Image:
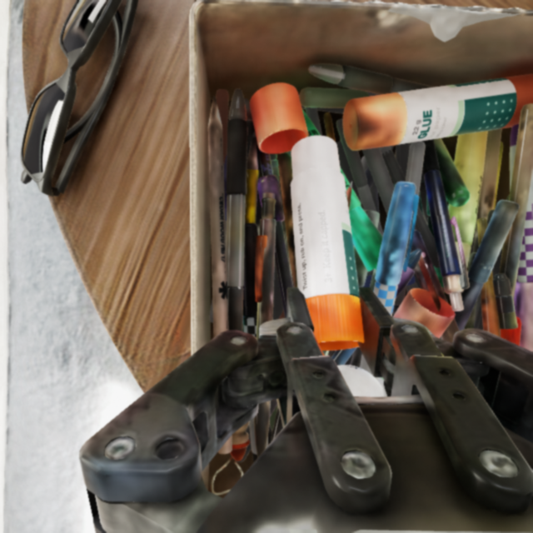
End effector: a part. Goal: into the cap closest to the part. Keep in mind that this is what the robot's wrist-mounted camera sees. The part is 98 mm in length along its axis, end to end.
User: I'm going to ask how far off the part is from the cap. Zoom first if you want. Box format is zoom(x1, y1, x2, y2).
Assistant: zoom(170, 40, 450, 320)
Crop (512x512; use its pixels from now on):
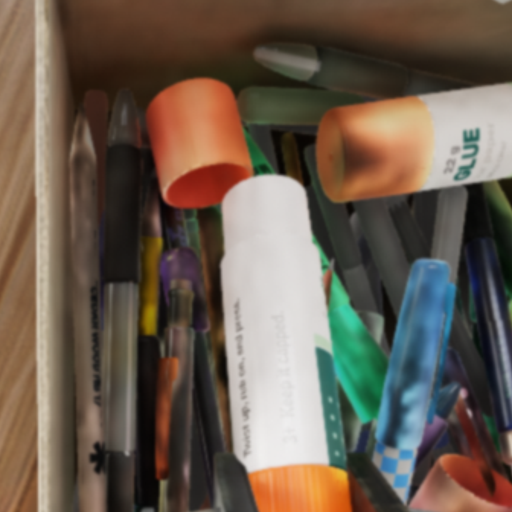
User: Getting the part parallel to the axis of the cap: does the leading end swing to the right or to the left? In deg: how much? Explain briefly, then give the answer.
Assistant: Leading end at (263, 203)
50 mm back along its center line: (280, 366)
If it were straight, that would be at (306, 375)
The difference has a component of 24.2 px to the left
At about 3.91 px/mm, that's 24.2 / 3.91 = 6.2 mm
Its rear end leans asin(6.2 / 50) = 7° that way, so its leading end points to the right
Answer: left, 7°
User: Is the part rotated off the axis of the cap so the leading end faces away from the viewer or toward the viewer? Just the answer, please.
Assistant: away
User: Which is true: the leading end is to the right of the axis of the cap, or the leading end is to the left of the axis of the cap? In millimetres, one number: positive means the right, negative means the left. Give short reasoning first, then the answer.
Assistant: Leading end at (263, 203), cap at (207, 186)
Gap along the axis ≈ 8.6 mm
Pushed straight in, it lands at (256, 175)
Its miss has a component of 50.3 px to the right
Scale that way ≈ 3.61 px/mm
Offset = 50.3 / 3.61 = 13.9 mm
Answer: 13.9
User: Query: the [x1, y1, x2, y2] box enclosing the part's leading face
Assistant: [221, 174, 306, 229]
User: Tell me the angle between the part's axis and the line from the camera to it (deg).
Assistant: 53°
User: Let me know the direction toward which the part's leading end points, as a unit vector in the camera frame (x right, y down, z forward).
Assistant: [-0.04, -0.93, 0.36]
